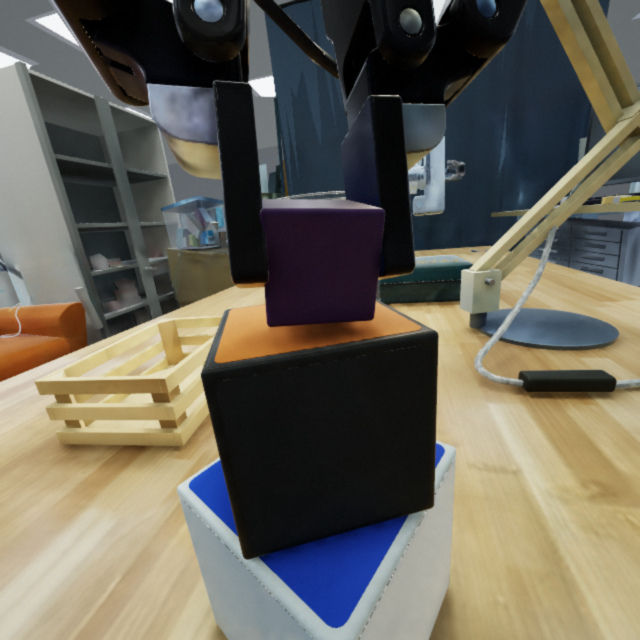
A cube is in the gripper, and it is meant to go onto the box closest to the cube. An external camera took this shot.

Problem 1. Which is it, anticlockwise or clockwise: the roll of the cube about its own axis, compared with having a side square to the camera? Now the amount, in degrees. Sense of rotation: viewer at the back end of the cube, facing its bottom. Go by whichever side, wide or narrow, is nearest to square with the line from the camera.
anticlockwise, 9.8 degrees
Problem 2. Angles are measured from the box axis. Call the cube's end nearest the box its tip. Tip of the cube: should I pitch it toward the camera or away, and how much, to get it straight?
Toward, 8.9°
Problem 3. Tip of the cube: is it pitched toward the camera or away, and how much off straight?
Away, 8.9°
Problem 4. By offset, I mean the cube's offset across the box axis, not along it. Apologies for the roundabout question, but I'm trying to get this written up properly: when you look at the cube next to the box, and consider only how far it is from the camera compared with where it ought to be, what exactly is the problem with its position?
It's too close to the camera
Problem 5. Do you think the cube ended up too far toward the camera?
Yes
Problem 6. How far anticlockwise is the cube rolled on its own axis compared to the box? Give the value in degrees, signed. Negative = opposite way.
-1.7
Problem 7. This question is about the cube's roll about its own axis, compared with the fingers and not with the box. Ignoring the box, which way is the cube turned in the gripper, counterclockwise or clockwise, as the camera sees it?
It's turned clockwise in the gripper.
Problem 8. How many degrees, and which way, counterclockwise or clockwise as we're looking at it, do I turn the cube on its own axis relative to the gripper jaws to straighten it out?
2.1 degrees counterclockwise
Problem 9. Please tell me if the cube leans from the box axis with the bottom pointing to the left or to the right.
left
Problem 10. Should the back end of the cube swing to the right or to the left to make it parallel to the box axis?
left
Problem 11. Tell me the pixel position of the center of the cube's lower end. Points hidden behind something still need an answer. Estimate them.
(313, 304)
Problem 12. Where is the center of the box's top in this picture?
(307, 317)
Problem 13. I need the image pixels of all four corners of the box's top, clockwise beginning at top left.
(223, 308), (362, 289), (441, 330), (198, 371)
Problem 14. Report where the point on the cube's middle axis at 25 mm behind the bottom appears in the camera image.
(314, 204)
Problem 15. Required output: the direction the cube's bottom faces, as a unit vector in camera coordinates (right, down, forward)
[-0.02, 0.90, 0.43]
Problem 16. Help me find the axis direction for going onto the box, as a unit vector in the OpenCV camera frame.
[0.09, 0.95, 0.29]
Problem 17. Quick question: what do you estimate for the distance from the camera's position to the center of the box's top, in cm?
9.0 cm
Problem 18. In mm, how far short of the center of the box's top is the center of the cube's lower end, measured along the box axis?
5.9 mm
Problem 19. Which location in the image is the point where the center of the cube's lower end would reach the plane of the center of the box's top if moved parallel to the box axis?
(315, 325)
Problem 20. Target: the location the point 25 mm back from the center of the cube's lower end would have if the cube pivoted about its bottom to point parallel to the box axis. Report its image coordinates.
(303, 204)
